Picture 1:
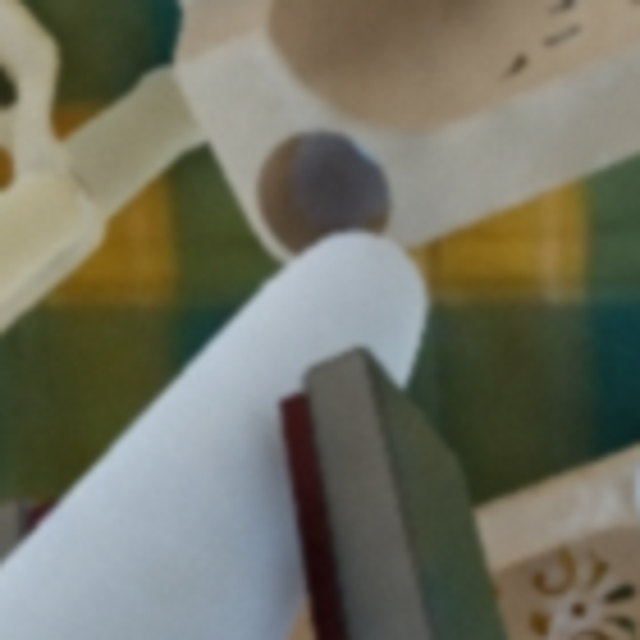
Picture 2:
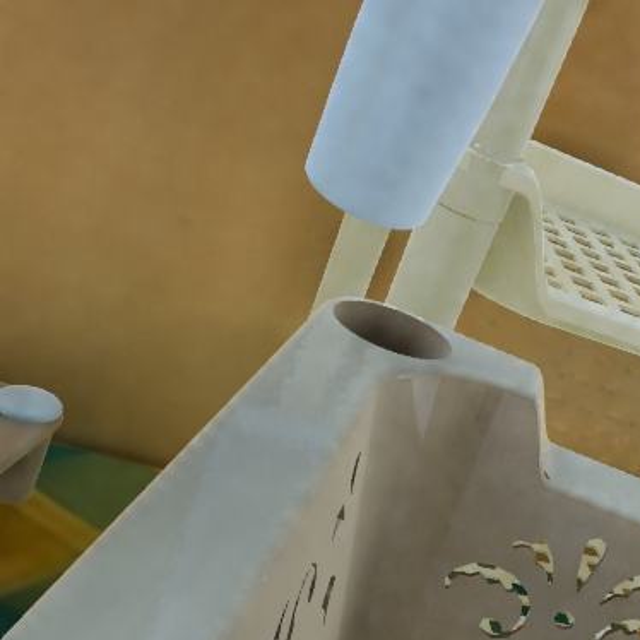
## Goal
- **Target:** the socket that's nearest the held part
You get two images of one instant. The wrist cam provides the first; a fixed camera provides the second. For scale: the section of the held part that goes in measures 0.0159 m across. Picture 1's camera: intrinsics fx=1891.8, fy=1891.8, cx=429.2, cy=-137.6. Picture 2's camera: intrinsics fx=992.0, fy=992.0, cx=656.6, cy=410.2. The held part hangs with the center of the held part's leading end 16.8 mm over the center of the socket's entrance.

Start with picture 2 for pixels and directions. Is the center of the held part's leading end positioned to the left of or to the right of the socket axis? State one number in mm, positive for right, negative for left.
-9.1

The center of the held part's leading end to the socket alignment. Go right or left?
Right

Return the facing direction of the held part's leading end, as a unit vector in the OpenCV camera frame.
[-0.51, 0.74, 0.44]

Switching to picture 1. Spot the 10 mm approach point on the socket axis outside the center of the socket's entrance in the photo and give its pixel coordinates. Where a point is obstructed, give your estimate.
[298, 227]

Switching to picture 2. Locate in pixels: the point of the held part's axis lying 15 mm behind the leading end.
[415, 85]

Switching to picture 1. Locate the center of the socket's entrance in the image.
[323, 197]

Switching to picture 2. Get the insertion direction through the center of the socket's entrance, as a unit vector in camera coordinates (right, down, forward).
[-0.43, 0.85, 0.31]

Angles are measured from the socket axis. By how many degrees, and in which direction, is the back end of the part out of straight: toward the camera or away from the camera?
10°, toward the camera

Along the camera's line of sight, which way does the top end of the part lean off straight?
Toward the camera

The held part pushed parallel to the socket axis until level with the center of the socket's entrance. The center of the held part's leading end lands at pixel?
[321, 315]

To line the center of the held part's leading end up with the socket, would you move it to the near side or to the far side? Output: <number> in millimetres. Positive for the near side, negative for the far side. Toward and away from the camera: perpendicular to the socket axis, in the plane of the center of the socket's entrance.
-4.5

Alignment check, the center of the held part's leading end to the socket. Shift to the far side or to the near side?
Far side

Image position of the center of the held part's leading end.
[366, 194]

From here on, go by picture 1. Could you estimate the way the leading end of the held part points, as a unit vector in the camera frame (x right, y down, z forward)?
[0.12, -0.01, 0.99]

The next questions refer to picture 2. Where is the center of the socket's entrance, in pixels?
[393, 330]

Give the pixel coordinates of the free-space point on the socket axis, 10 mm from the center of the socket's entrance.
[420, 263]

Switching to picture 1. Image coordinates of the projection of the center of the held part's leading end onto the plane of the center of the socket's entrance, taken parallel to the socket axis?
[396, 245]

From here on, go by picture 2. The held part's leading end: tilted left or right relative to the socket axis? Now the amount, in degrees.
4° left

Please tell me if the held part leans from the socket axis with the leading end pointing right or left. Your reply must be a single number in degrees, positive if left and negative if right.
4

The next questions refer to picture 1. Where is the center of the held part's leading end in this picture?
[357, 301]

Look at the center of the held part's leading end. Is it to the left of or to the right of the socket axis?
Right

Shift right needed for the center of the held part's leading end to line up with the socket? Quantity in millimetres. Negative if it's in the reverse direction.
-8.8
